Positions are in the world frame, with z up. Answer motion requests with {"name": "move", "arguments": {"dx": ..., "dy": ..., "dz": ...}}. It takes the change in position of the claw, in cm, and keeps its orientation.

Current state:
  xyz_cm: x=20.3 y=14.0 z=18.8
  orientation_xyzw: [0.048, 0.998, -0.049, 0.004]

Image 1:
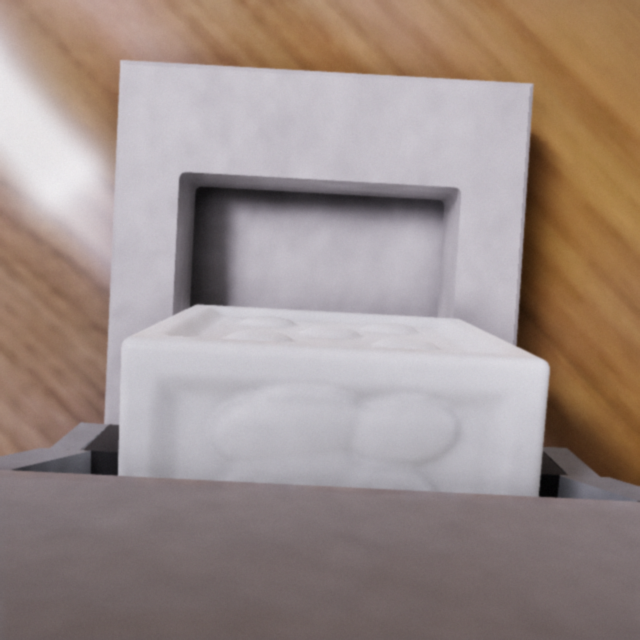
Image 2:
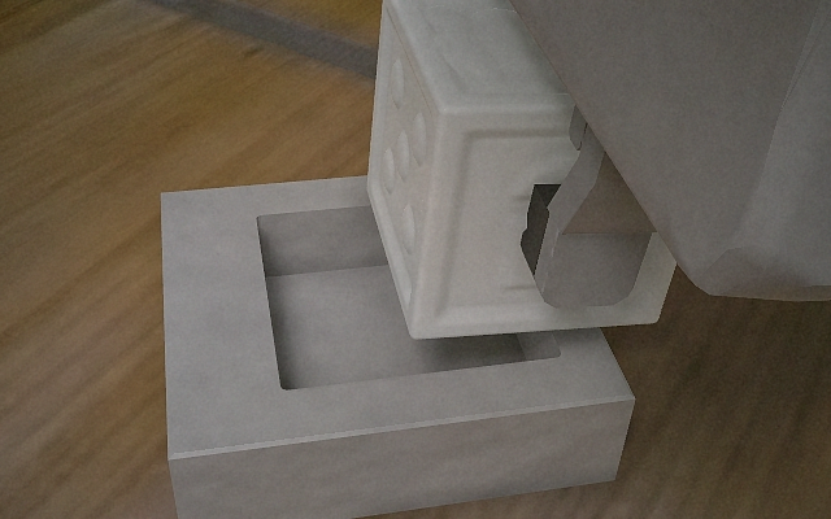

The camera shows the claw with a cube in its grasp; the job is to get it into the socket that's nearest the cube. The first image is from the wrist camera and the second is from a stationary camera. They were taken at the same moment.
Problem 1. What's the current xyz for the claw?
x=20.3 y=14.0 z=18.8
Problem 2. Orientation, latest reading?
[0.048, 0.998, -0.049, 0.004]
